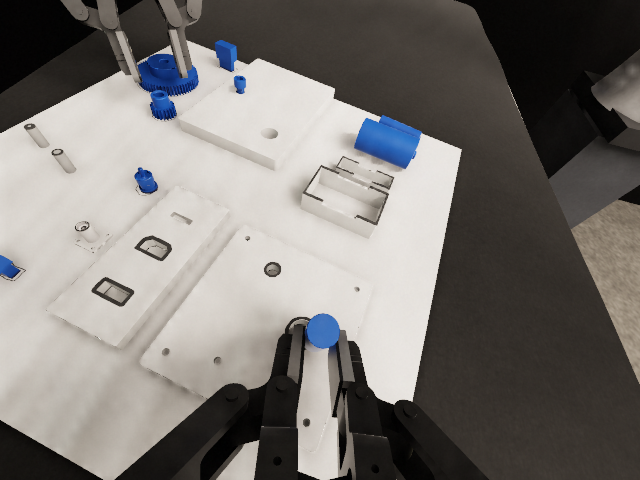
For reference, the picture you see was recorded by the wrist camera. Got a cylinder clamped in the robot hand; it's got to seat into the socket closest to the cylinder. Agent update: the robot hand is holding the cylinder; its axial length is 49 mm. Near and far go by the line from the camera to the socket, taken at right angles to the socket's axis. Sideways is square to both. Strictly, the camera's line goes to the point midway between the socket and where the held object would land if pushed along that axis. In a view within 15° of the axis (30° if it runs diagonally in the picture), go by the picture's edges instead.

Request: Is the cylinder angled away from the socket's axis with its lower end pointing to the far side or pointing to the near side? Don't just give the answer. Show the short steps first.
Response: If it were straight, the cylinder would be seen about 16° from end-on
It's seen about 6° from end-on
Its rear end leans 16 - 6 = 10° to the near side, so its lower end points to the far side
Final answer: Far side
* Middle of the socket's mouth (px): (302, 332)
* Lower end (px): (314, 338)
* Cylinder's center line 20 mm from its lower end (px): (317, 335)
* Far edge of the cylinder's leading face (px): (320, 326)
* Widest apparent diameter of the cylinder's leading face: 27 px
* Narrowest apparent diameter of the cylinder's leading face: 25 px
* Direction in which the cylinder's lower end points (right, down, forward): [-0.10, 0.40, 0.91]
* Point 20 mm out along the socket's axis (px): (305, 323)
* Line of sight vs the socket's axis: 16°
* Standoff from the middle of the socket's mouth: 3.4 mm
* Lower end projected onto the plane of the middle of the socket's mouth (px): (313, 340)
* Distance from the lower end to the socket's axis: 8.7 mm
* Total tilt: 10°
